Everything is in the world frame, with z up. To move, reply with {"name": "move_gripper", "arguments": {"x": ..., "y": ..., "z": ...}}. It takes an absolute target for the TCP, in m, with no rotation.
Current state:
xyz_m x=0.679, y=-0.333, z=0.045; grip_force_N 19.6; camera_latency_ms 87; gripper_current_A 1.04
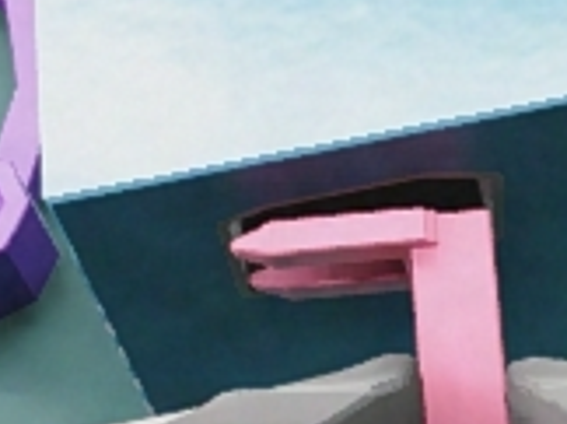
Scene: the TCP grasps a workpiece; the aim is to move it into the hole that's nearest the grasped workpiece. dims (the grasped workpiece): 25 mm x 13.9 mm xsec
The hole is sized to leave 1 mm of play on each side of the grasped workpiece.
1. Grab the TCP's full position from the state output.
x=0.679, y=-0.333, z=0.045
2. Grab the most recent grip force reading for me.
19.6 N
